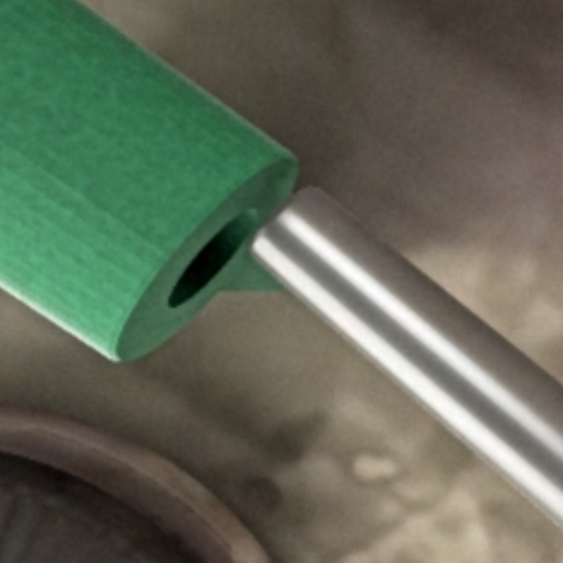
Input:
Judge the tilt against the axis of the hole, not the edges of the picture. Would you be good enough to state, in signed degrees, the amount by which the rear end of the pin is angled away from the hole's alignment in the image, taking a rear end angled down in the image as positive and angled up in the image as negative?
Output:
+5°
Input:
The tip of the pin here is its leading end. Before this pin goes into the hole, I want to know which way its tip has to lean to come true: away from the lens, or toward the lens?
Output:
Toward the lens
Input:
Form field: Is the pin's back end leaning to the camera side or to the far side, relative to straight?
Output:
The back end leans 2° to the camera side.
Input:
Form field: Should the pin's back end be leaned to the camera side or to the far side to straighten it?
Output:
The back end should be leaned 2° to the far side.
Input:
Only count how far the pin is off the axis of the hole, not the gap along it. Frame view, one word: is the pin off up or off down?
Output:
up
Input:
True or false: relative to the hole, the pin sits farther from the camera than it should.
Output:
False
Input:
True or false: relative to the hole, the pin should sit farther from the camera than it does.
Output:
True
